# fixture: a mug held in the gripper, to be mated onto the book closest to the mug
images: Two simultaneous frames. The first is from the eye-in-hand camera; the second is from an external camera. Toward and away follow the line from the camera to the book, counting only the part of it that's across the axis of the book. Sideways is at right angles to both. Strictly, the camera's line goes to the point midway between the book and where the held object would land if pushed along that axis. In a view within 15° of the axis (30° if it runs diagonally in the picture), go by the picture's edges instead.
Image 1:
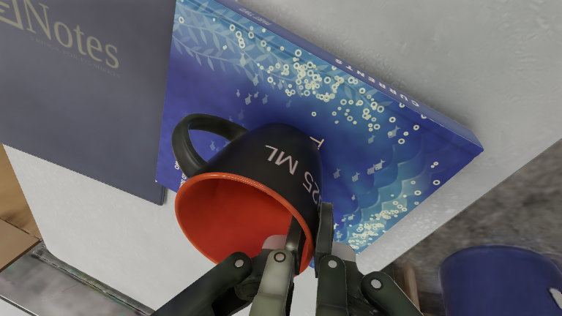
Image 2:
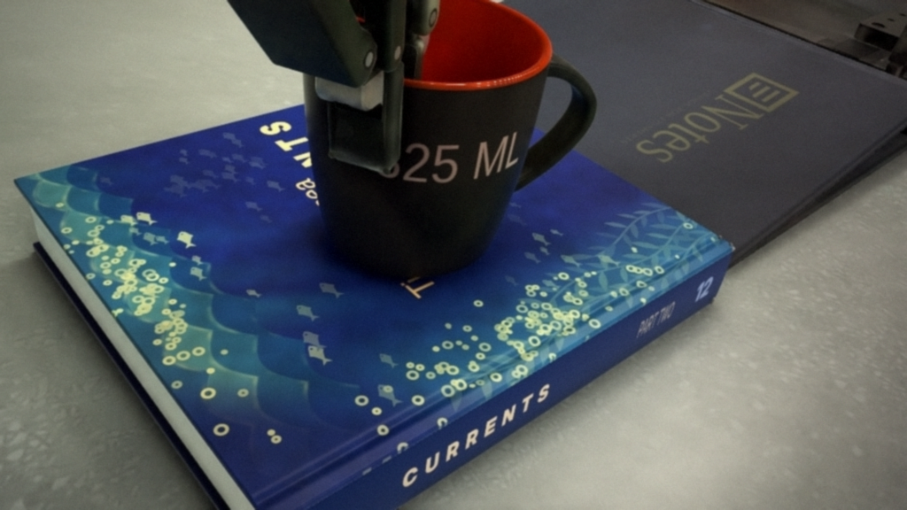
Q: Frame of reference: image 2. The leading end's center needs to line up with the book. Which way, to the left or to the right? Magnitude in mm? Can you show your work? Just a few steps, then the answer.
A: Leading end at (409, 224), book at (383, 212)
Gap along the axis ≈ 4.6 mm
Pushed straight on, it lands at (408, 233)
Its miss has a component of 27.3 px to the right
Scale that way ≈ 2.33 px/mm
Offset = 27.3 / 2.33 = 11.7 mm
Final answer: 11.7 mm left

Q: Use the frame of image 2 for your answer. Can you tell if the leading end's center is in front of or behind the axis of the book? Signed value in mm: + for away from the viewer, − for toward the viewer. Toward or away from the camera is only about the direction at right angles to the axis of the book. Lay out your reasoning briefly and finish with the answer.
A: Image 2: leading end at (409, 224), book at (383, 212)
Image 1: leading end at (281, 159), book at (274, 170)
Let g be the gap along the axis, d the offset away from image 2's camera, and s the offset to the right in image 2
s ≈ 11.8 mm
In image 2 it looks -4.6 mm out along the axis: 0.82 g + 0.57 d - 0.01 s = -4.6
In image 1 it looks 0.4 mm across the axis (right is positive): -0.64 d - 0.77 s = 0.4
Solving: g = 4.8 mm, d = -14.8 mm
Final answer: -14.8

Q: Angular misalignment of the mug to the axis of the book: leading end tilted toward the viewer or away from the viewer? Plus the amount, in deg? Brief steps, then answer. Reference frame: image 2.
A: Leading end at (409, 224)
50 mm back along its center line: (419, 118)
If it were straight, that would be at (418, 118)
The difference has a component of 0.4 px toward the viewer
At about 1.23 px/mm, that's 0.4 / 1.23 = 0.3 mm
Its tail end leans asin(0.3 / 50) = 0° that way
Final answer: 0 degrees

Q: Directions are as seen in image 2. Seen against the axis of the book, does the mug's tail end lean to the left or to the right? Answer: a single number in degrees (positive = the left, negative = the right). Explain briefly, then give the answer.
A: Leading end at (409, 224)
50 mm back along its center line: (419, 118)
If it were straight, that would be at (418, 118)
The difference has a component of 1.7 px to the right
At about 2.62 px/mm, that's 1.7 / 2.62 = 0.6 mm
Its tail end leans asin(0.6 / 50) = 1° that way, so its leading end points to the left
Final answer: -1
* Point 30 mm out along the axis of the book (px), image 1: (263, 191)
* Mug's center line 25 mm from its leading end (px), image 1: (271, 176)
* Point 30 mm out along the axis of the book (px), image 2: (386, 152)
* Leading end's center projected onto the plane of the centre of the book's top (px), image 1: (282, 156)
